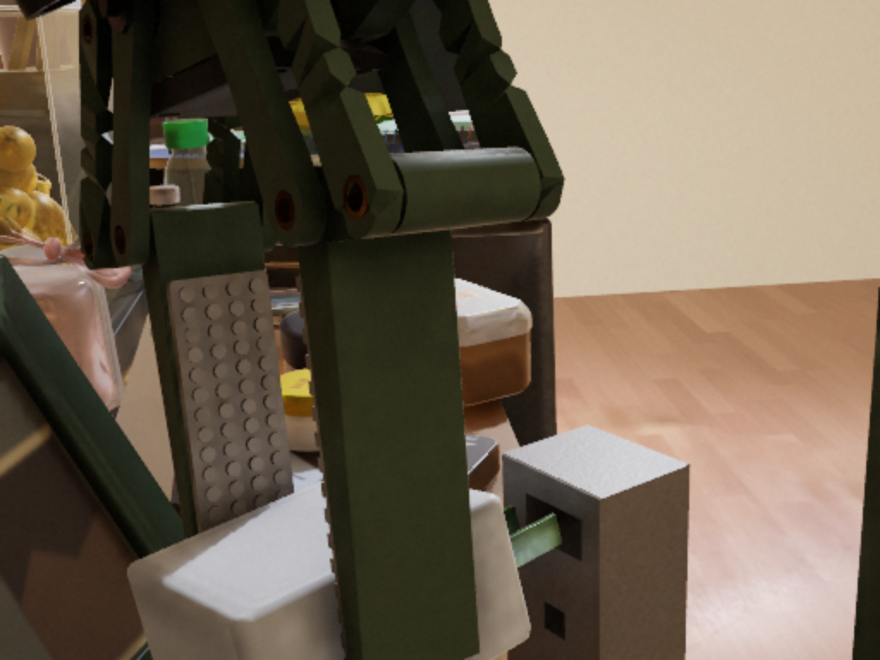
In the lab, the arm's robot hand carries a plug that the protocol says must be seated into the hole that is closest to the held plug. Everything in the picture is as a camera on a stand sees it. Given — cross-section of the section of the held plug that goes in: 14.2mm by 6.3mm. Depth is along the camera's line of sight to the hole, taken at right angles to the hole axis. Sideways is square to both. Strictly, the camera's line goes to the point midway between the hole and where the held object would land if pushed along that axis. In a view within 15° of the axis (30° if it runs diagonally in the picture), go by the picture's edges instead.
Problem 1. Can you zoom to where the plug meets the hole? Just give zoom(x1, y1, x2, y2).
zoom(450, 420, 630, 600)
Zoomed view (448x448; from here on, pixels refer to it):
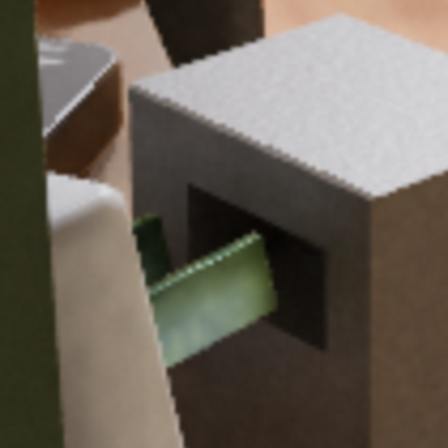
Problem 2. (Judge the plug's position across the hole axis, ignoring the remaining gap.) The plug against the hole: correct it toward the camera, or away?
away
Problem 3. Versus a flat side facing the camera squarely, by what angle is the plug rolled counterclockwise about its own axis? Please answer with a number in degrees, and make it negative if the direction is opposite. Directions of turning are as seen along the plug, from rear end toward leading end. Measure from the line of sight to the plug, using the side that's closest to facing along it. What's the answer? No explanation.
-25
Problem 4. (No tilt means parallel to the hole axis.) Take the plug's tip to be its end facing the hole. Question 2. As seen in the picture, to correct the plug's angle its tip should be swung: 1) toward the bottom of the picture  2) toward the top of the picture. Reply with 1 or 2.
1
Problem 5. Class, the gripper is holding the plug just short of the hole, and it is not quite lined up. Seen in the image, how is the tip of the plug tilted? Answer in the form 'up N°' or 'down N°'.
up 5°
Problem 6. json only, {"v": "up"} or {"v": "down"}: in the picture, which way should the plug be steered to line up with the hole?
{"v": "down"}
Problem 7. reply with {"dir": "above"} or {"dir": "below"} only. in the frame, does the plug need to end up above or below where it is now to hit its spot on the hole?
{"dir": "below"}
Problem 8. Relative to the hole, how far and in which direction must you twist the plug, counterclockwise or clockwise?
Twist it 12° clockwise.
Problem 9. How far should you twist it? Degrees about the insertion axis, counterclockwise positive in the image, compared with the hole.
-12
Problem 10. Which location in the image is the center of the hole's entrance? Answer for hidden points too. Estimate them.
(255, 266)
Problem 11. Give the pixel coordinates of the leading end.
(213, 258)
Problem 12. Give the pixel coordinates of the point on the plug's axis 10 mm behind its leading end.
(121, 306)
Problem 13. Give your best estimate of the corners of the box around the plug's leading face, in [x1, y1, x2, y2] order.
[150, 211, 280, 308]
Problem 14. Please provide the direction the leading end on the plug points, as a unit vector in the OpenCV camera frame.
[0.78, -0.28, 0.55]
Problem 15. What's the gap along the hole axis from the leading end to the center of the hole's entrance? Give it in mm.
4.3 mm
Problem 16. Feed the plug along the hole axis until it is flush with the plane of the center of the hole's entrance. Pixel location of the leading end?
(253, 243)
